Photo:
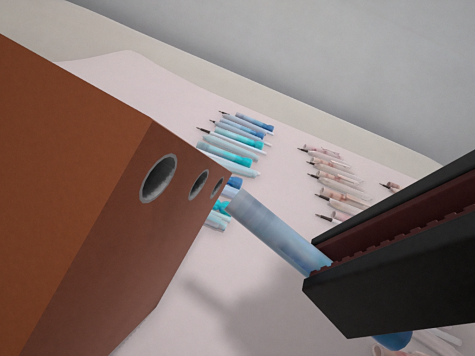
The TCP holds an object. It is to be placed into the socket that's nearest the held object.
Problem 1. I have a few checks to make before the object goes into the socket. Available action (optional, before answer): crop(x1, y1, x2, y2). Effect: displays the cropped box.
crop(140, 80, 350, 290)
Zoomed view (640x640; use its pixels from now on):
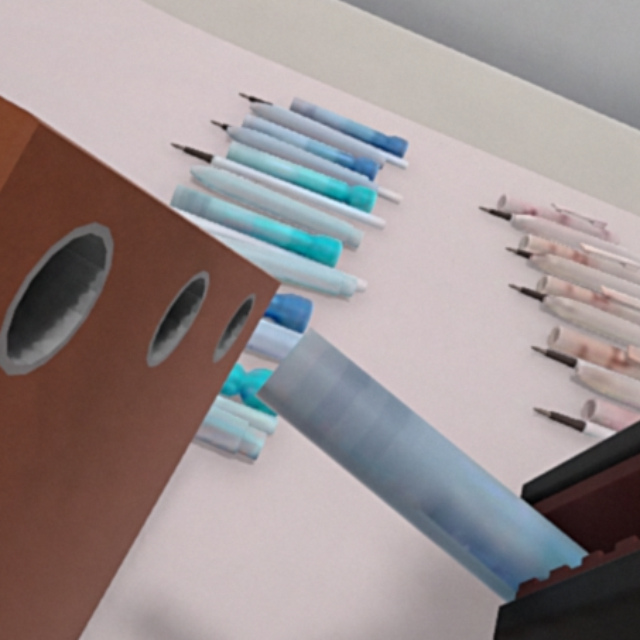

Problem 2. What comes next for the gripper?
Tilt the object's back end 9° up in the image and 7° towards the camera, pivoting on its leading end. Move the object 2.0 mm down in the image and 1.6 mm away from the camera. Then guide it straight in.
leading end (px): (282, 360)
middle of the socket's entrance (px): (179, 319)
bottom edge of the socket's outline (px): (154, 360)
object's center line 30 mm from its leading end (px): (478, 521)
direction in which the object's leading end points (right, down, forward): [-0.77, -0.63, 0.04]
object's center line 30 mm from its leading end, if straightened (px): (508, 492)
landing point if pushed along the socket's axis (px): (184, 303)
